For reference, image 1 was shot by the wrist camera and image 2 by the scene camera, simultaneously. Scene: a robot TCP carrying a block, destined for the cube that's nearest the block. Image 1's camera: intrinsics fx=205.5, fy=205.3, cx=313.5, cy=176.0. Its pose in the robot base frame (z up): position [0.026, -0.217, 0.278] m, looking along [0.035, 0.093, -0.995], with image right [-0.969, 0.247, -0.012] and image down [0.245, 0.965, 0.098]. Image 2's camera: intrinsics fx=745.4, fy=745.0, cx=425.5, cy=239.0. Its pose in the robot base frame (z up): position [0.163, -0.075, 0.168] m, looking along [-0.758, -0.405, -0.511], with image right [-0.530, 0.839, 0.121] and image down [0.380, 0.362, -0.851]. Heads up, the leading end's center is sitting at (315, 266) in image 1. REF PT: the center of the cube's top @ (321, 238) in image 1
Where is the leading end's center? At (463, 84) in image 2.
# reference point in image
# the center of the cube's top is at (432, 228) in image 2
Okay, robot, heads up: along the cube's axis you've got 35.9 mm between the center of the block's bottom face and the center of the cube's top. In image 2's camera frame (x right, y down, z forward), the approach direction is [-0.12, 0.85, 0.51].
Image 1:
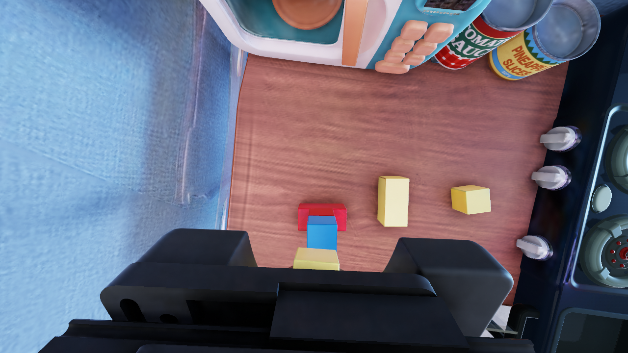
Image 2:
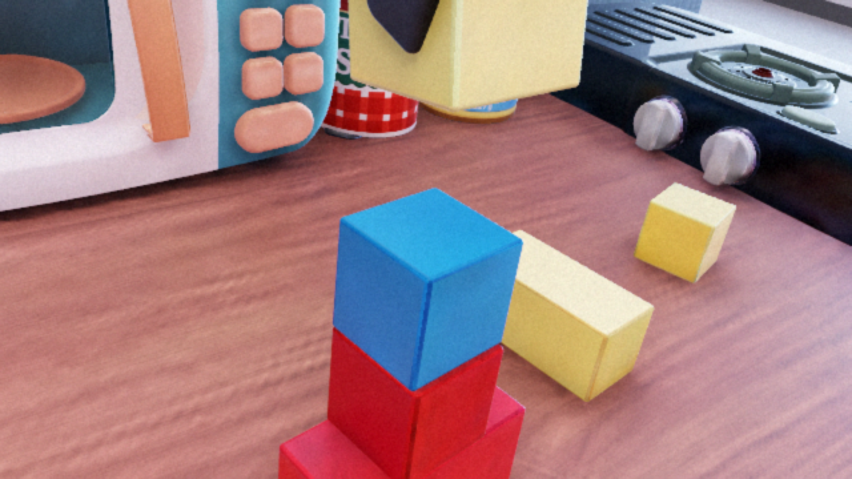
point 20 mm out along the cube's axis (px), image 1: (322, 248)
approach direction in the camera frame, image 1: [0.01, -0.10, 1.00]
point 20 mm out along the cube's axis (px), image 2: (445, 142)
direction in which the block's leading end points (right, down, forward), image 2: [-0.02, 0.91, 0.41]
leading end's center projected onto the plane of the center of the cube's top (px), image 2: (437, 253)
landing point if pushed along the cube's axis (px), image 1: (315, 246)
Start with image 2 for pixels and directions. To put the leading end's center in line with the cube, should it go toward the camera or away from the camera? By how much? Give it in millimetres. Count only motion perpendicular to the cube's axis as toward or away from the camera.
away, 9.8 mm
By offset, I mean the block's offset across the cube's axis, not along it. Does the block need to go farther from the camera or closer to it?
Farther from the camera, by 9.8 mm.
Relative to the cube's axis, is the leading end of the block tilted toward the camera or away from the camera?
toward
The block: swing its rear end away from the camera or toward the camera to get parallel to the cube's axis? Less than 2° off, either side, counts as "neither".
toward
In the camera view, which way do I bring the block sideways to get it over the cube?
To the left
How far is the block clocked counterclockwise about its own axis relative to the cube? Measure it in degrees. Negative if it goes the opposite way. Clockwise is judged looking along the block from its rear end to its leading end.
-3
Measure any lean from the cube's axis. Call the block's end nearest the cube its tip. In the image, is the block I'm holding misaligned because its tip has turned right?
Yes
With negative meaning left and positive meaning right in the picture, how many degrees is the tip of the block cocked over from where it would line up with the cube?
6°
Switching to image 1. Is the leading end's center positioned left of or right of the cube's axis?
left
